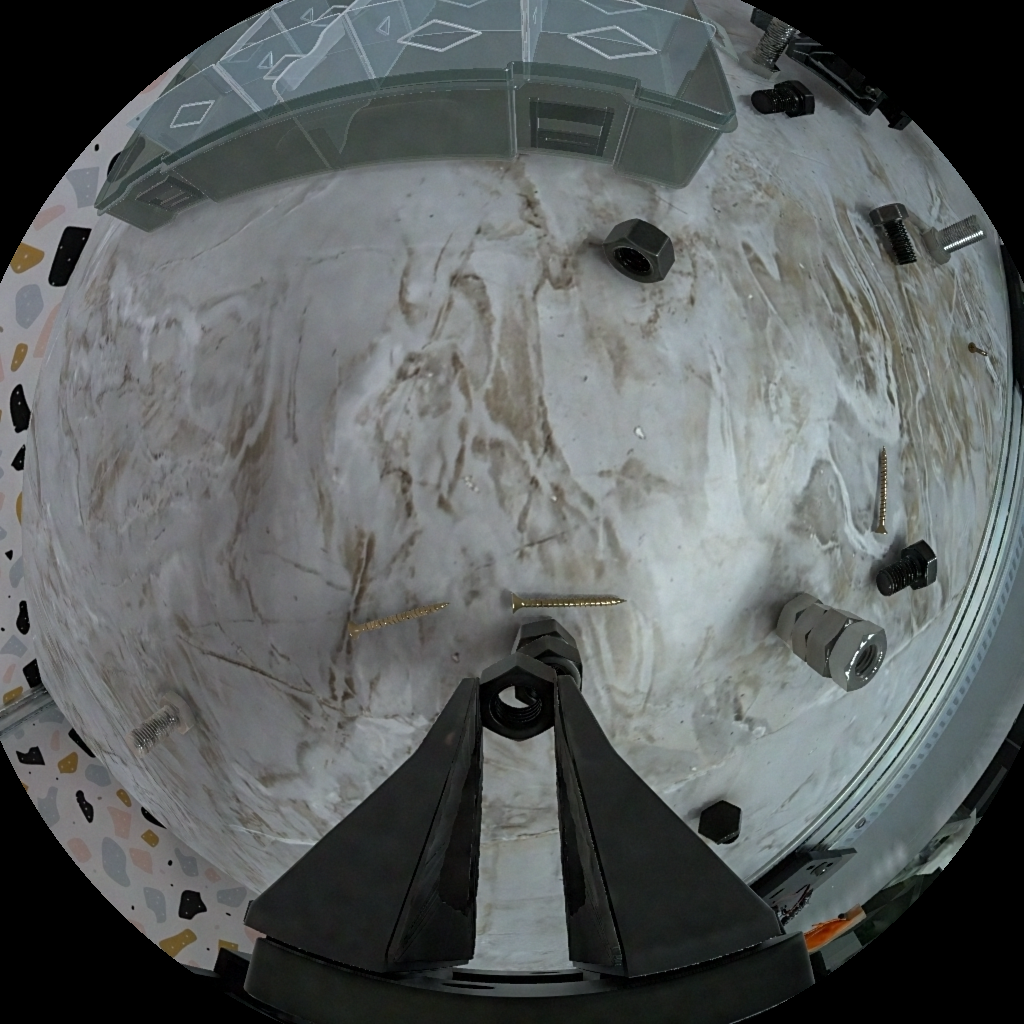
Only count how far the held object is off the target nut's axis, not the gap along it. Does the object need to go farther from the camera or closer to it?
Farther from the camera, by 3 mm.
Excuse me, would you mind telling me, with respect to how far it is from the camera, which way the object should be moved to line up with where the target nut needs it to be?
Farther from the camera
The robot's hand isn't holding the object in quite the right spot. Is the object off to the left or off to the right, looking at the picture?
It's off to the left.
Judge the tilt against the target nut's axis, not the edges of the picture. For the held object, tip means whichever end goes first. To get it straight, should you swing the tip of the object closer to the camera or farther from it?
closer
